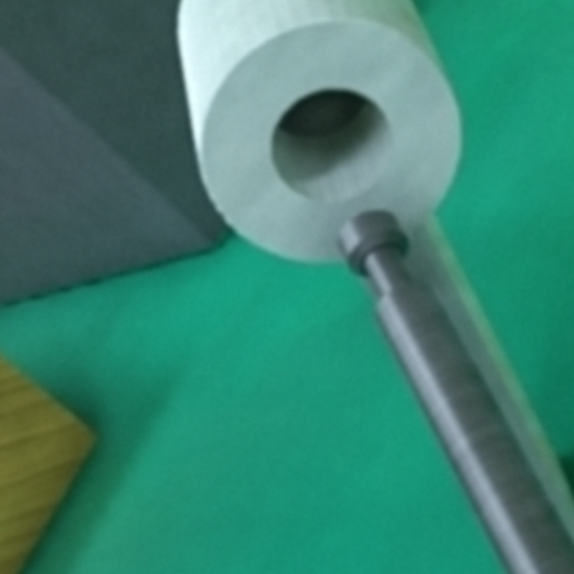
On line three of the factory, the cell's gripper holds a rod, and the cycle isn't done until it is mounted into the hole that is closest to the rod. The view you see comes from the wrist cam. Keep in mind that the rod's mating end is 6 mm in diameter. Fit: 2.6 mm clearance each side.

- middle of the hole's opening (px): (332, 145)
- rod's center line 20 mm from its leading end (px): (448, 385)
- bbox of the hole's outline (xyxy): [271, 87, 392, 201]
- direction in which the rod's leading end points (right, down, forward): [-0.35, -0.70, 0.63]
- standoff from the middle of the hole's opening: 3.3 mm
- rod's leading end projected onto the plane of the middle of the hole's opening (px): (360, 213)

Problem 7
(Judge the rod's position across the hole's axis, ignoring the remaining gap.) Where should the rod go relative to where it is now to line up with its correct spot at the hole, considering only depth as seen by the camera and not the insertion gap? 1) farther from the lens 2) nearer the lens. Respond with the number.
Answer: 2

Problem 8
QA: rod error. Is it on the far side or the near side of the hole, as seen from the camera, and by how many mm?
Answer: Far side, 7.4 mm

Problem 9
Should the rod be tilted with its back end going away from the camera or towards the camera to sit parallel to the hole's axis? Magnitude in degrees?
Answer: 22 deg towards

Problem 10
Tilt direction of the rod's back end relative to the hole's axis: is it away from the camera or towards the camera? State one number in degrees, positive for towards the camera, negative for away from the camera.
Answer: -22

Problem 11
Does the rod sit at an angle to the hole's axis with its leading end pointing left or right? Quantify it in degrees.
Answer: 8 deg left

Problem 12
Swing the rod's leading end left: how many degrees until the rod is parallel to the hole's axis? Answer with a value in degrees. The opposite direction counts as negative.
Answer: -8
